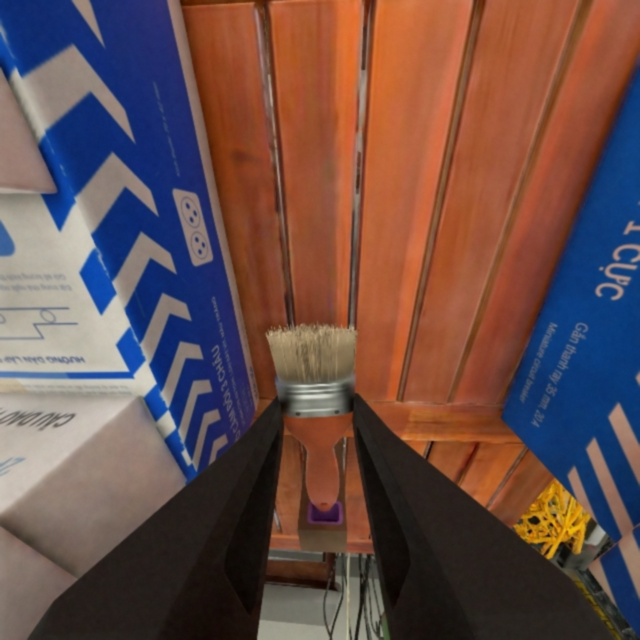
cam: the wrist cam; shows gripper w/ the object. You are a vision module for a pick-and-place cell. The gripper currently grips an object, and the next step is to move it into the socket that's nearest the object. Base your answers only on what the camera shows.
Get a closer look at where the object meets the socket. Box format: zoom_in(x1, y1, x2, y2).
zoom_in(270, 430, 380, 540)
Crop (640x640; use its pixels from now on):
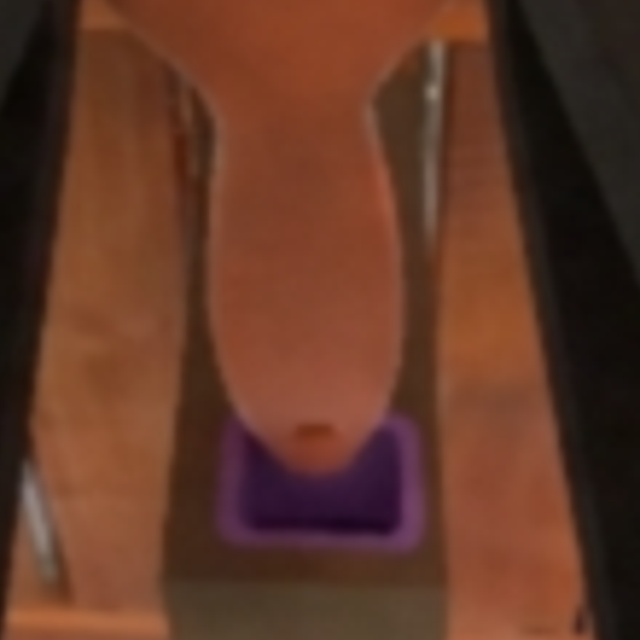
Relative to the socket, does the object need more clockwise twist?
Yes.
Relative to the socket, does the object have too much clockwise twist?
No.
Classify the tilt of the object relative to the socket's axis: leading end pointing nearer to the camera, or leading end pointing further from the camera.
further
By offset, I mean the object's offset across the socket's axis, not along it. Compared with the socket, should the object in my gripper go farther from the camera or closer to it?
It should go closer to the camera.
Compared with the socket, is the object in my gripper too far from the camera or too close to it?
It's too far from the camera.
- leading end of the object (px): (317, 441)
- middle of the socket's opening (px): (320, 477)
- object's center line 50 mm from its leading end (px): (303, 252)
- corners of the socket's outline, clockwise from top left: (242, 422), (399, 427), (403, 535), (236, 529)
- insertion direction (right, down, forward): [0.04, 0.90, 0.43]
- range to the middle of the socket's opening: 21.4 cm
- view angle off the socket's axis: 21°
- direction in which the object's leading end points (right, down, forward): [0.04, 0.87, 0.49]
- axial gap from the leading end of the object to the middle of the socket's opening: 1.6 mm
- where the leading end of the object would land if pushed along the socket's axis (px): (317, 447)
